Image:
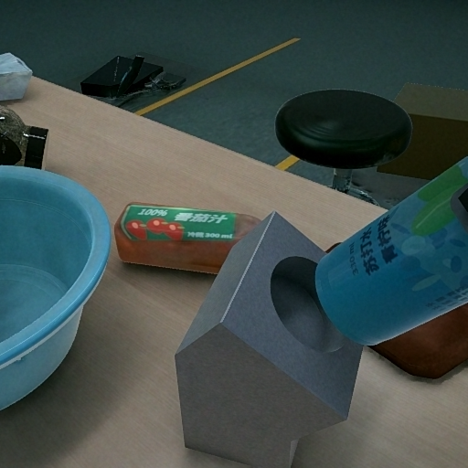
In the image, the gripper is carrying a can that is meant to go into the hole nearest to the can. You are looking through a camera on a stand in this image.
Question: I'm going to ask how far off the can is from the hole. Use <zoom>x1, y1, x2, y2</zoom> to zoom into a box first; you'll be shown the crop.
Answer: <zoom>198, 160, 468, 430</zoom>
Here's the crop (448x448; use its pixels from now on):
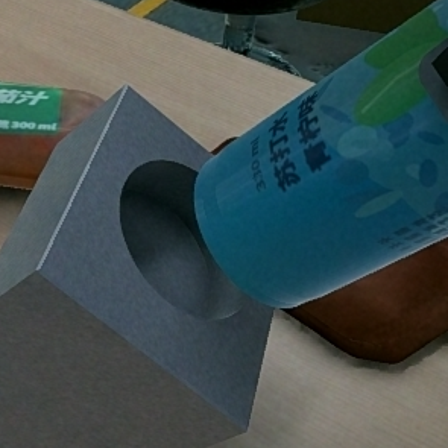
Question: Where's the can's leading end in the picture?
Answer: (257, 228)
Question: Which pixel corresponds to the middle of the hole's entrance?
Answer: (189, 236)
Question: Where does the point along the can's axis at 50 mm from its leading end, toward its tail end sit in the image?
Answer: (388, 152)
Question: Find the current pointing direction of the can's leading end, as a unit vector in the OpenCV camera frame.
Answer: [-0.55, 0.48, 0.68]
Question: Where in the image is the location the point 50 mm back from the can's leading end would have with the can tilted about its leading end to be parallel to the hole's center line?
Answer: (387, 151)
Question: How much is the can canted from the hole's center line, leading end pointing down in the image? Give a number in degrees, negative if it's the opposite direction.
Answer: 0
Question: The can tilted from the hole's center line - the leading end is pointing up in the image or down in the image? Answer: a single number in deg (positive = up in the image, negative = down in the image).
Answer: 0
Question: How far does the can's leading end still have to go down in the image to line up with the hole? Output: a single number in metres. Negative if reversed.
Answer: -0.0089
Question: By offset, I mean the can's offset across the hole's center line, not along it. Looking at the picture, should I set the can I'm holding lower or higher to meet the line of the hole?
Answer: higher
